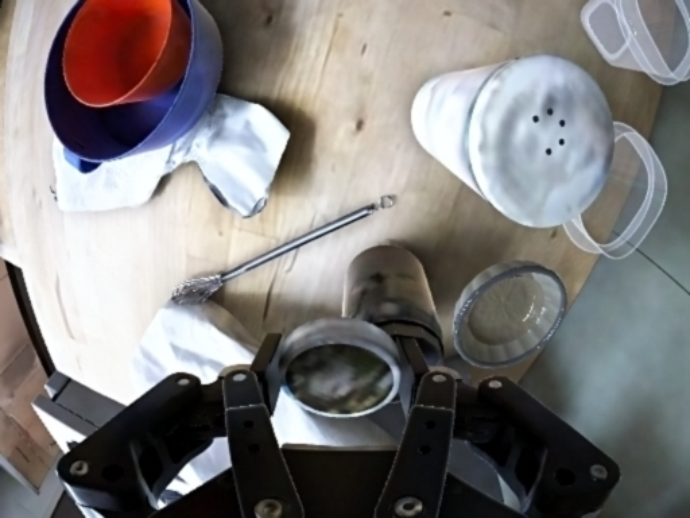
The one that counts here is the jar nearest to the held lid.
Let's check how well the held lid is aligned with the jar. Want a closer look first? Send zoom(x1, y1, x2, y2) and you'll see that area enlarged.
zoom(190, 208, 500, 518)
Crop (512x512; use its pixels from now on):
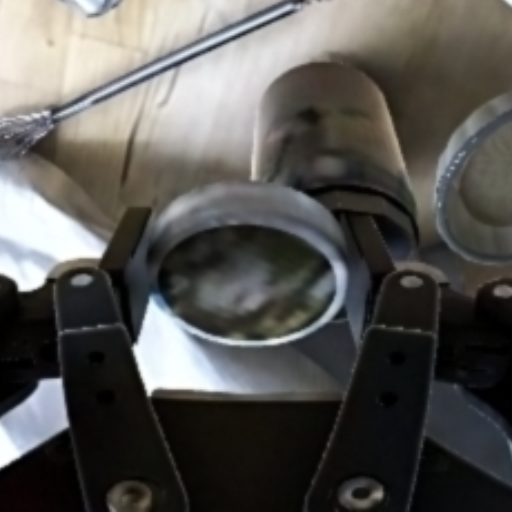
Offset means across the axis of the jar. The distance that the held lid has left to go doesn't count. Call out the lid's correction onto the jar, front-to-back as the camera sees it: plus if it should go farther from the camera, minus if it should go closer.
+10.7 mm
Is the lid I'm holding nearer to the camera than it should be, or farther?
It's nearer than it should be.
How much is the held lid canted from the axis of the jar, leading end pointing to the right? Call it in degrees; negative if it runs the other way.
-1
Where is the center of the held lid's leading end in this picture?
(247, 256)
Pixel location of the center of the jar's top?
(338, 272)
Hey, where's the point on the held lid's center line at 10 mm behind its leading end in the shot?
(246, 284)
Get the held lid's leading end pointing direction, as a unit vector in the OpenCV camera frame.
[0.02, -0.47, 0.88]
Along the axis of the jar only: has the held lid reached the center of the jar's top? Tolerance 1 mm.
No
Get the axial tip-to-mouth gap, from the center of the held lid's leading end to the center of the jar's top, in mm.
3.4 mm
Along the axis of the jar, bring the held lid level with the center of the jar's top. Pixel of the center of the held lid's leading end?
(248, 248)
